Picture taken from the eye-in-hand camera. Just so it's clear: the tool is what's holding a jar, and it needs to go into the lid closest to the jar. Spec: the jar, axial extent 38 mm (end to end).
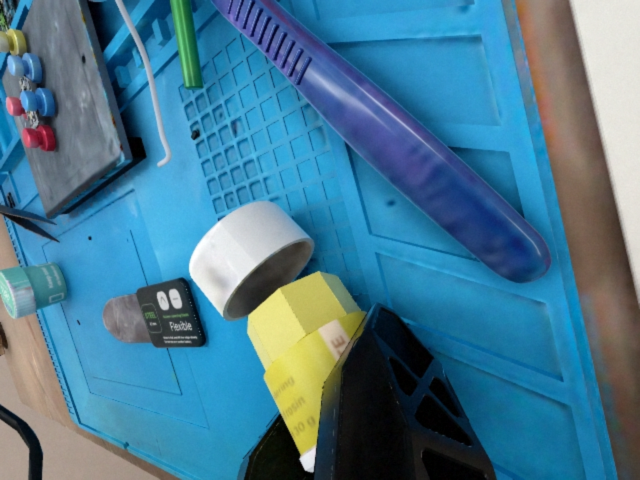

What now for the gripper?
Tilt the jar's tail end 11 degrees right and 7 degrees away from the camera, pivoting on its leading end. Then slide it straight in.
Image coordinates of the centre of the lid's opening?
(271, 280)
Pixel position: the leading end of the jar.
(292, 303)
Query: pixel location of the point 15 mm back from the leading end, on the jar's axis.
(319, 348)
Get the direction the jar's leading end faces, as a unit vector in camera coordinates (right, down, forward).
[-0.51, -0.74, 0.44]
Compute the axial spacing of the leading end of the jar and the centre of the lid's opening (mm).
9.6
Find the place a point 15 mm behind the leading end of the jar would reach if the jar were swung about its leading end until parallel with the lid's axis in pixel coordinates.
(328, 343)
